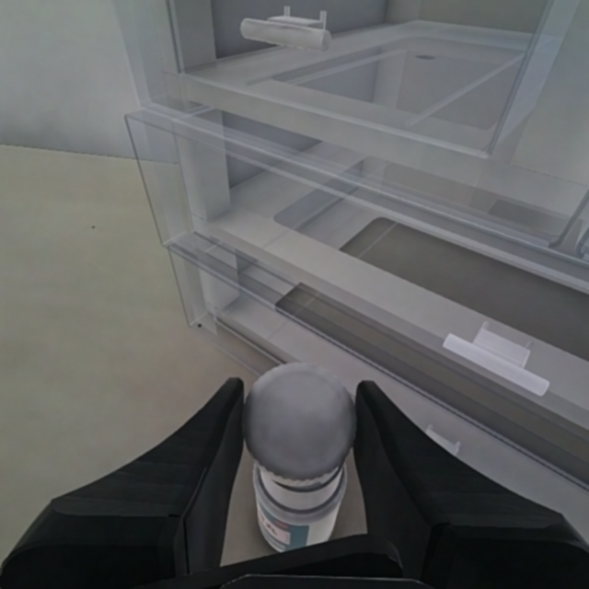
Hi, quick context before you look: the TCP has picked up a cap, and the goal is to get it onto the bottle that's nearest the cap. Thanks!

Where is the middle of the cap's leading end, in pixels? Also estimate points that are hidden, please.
(297, 429)

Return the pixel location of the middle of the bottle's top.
(302, 446)

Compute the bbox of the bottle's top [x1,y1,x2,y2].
[258, 407, 345, 492]

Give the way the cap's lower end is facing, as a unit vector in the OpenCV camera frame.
[-0.04, 0.53, 0.85]

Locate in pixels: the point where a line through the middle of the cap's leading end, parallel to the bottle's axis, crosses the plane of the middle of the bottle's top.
(296, 438)

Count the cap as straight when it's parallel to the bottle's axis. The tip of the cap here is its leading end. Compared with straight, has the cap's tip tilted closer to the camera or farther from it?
Farther from the camera.

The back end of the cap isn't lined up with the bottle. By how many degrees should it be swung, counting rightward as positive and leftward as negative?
-2.0°

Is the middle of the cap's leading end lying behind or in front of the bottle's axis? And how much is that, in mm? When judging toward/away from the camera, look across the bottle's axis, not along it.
Behind, 3 mm

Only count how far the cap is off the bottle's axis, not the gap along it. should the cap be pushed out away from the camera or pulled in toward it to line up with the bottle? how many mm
pulled in toward the camera, 3 mm
